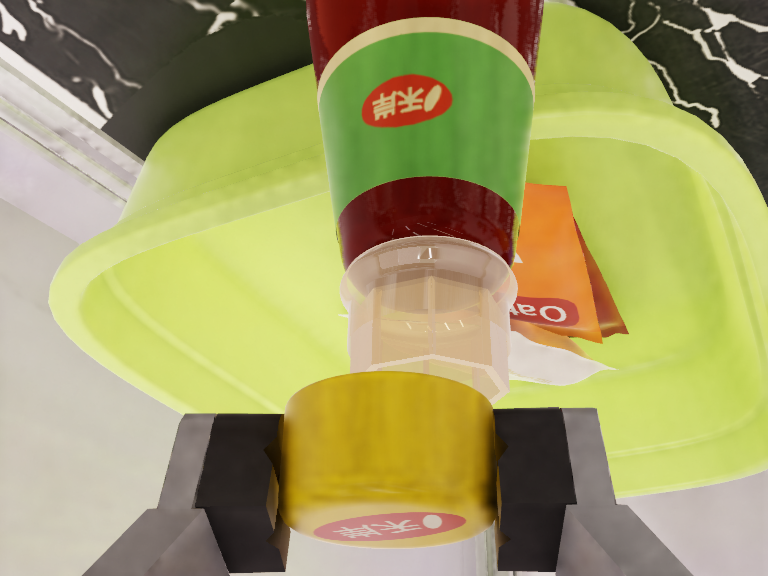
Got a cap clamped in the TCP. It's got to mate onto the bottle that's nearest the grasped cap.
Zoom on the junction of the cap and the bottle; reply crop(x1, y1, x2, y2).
crop(160, 116, 620, 576)
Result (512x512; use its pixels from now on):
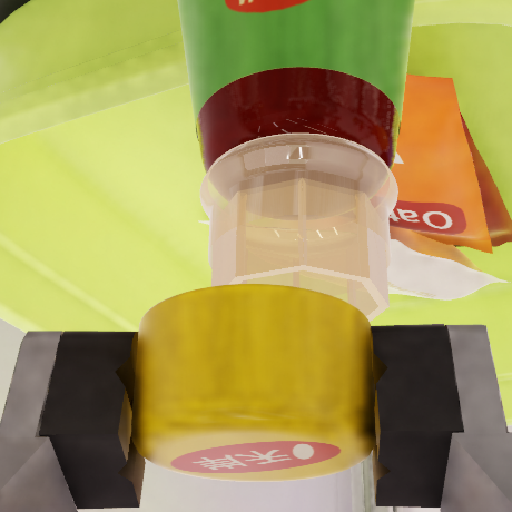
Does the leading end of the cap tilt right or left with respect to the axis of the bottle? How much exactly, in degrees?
0°
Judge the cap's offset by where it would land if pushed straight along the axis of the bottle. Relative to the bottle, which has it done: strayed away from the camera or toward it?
toward
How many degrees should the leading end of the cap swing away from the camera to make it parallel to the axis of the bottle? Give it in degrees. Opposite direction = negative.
1
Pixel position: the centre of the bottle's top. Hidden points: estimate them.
(300, 306)
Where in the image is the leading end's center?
(255, 330)
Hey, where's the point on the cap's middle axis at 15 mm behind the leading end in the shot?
(253, 442)
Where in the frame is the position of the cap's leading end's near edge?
(252, 281)
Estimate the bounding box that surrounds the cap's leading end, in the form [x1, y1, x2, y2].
[139, 282, 370, 369]
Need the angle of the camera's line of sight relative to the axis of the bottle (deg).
65°
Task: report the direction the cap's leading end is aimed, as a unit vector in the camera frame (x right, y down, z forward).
[0.01, -0.86, 0.50]
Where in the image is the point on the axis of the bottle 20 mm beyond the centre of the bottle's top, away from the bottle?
(302, 443)
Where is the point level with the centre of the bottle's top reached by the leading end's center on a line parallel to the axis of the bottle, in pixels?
(255, 284)
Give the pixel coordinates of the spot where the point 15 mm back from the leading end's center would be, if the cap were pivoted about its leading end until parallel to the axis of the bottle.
(253, 441)
